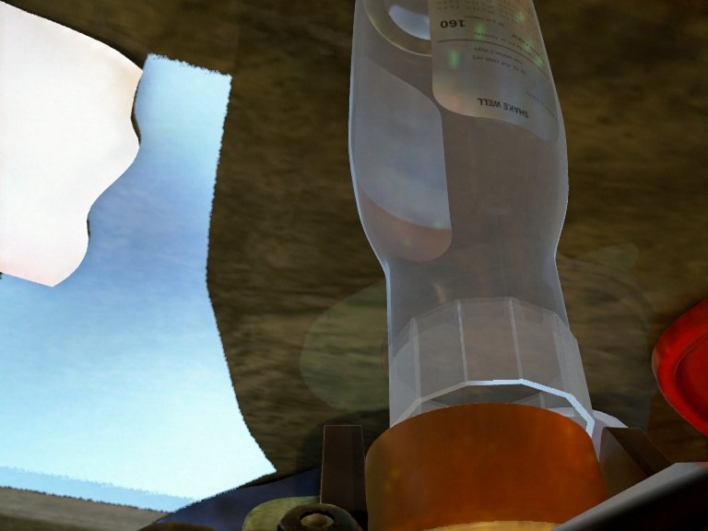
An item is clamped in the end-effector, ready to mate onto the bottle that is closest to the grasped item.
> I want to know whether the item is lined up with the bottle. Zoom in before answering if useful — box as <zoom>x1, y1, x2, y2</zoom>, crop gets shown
<zoom>280, 151, 660, 531</zoom>
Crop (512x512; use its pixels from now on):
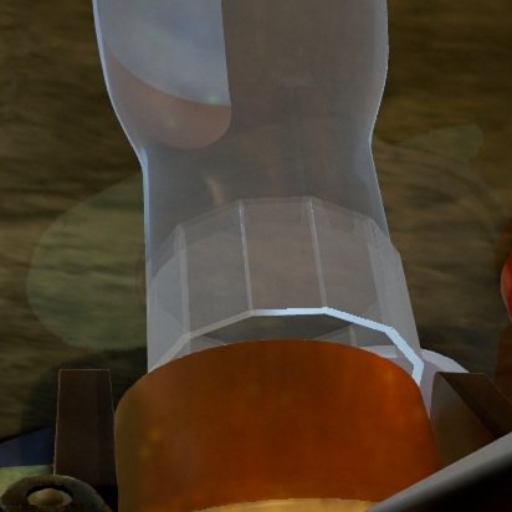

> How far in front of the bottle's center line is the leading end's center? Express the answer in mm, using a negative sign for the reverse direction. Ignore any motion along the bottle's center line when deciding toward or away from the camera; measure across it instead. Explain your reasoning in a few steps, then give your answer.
Leading end at (267, 416), bottle at (284, 387)
Gap along the axis ≈ 3.5 mm
Pushed straight on, it lands at (264, 395)
Its miss has a component of 6.7 px away from the viewer
Scale that way ≈ 3.61 px/mm
Offset = 6.7 / 3.61 = 1.9 mm
=> -1.9

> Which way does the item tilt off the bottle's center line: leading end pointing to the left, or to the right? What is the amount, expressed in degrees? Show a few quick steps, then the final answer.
Leading end at (267, 416)
10 mm back along its center line: (274, 480)
If it were straight, that would be at (273, 478)
The difference has a component of 0.5 px to the right
At about 7.1 px/mm, that's 0.5 / 7.1 = 0.1 mm
Its rear end leans asin(0.1 / 10) = 1° that way, so its leading end points to the left
=> Left, 1°

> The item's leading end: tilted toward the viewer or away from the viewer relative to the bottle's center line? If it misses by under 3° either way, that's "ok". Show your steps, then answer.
If it were straight, the item would be seen about 59° from end-on
It's seen about 64° from end-on
Its rear end leans 64 - 59 = 5° away from the viewer, so its leading end points toward the viewer
=> Toward

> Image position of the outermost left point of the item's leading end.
(115, 428)

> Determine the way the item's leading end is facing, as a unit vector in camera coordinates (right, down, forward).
[-0.01, -0.77, 0.64]

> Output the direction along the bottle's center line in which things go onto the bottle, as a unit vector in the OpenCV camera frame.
[0.02, -0.72, 0.70]

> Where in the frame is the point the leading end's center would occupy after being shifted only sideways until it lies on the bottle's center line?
(286, 407)
